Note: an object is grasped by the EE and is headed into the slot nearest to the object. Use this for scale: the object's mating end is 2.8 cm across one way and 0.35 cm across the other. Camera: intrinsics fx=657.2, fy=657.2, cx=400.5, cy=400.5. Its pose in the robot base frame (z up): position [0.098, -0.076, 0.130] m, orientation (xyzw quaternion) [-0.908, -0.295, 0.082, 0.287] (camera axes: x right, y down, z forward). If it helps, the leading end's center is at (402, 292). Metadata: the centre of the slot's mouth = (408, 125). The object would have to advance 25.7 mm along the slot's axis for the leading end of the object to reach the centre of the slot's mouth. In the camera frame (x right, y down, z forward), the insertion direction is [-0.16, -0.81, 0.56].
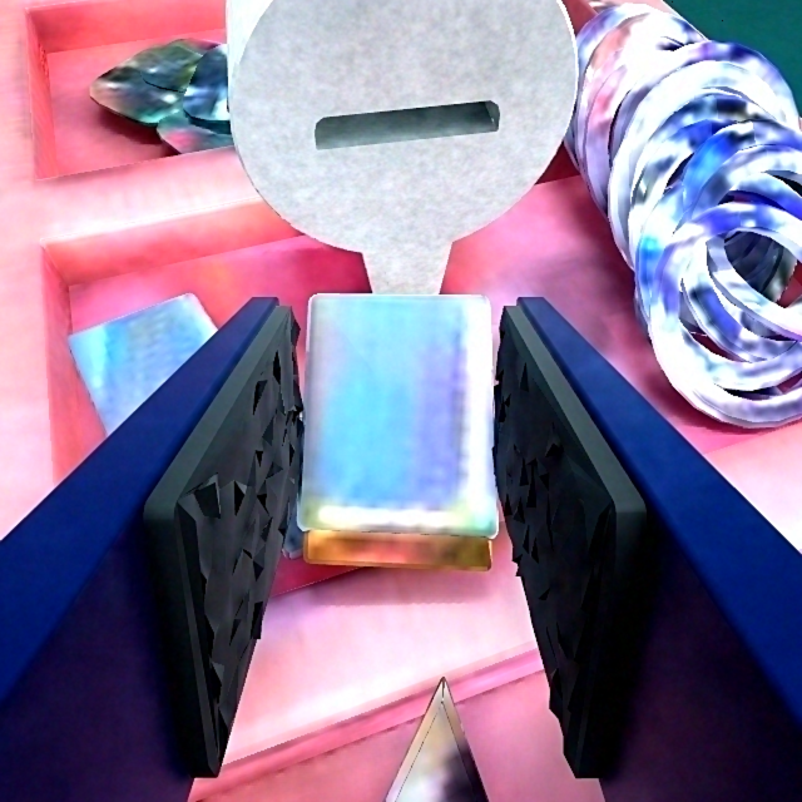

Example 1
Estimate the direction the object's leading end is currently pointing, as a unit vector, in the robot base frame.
[-0.55, 0.76, 0.36]
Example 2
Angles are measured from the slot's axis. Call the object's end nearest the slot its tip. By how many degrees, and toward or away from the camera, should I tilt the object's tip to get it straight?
19 degrees, away from the camera.
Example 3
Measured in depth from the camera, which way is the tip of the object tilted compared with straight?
Toward the camera
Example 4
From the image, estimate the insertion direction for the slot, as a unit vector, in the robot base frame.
[-0.71, 0.71, 0.00]
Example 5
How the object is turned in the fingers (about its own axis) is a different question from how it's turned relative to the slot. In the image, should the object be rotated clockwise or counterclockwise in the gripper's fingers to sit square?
counterclockwise
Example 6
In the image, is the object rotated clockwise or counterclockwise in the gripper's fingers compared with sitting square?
clockwise
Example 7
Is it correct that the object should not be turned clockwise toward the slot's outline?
Yes
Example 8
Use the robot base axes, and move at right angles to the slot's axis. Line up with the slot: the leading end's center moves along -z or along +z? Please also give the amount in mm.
11.0 mm +z
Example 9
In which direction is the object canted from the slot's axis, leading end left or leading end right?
Right
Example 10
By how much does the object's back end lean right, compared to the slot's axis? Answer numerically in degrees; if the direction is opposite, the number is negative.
-13
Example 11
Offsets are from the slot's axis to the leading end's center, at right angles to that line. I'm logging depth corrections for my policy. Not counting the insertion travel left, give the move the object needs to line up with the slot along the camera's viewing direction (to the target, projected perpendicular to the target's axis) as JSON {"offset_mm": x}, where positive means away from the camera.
{"offset_mm": -9.6}
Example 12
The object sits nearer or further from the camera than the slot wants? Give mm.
Further, 9.6 mm.
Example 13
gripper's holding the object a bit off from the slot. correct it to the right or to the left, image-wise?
to the right
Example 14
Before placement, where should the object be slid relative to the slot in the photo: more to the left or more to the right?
It should be slid more to the right.
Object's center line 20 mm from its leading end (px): (401, 421)
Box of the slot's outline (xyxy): [315, 101, 500, 149]
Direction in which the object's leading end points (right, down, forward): [0.00, -0.97, 0.23]
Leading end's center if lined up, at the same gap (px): (439, 232)
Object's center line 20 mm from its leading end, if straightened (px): (426, 399)
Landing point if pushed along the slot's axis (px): (377, 185)
